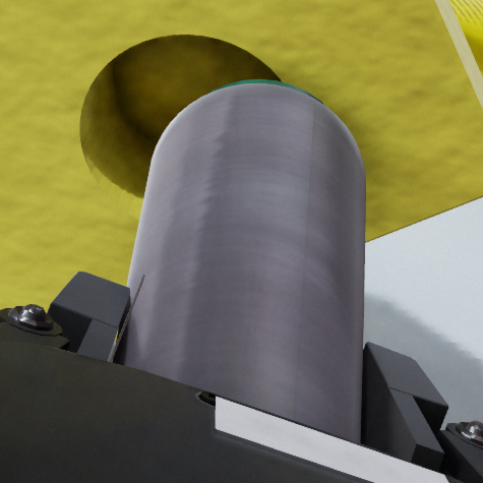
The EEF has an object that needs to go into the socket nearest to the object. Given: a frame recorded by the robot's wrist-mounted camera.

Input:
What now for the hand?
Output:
Tilt the object's back end 6° away from the camera, pivoting on its leading end. Shift the object 13.7 mm left. Then guide it straight in.
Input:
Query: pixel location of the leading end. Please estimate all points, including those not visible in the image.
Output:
[260, 167]
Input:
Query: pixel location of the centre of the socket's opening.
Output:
[191, 138]
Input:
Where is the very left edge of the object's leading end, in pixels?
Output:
[168, 146]
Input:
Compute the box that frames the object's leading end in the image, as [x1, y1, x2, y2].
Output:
[166, 79, 352, 250]
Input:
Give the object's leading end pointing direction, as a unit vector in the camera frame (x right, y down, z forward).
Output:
[-0.05, -0.32, 0.94]
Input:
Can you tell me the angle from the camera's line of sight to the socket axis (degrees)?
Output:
27°
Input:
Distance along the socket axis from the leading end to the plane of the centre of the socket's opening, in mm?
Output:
3.7 mm
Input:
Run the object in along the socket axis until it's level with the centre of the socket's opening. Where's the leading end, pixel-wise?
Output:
[261, 158]
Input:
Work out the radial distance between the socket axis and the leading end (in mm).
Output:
13.7 mm
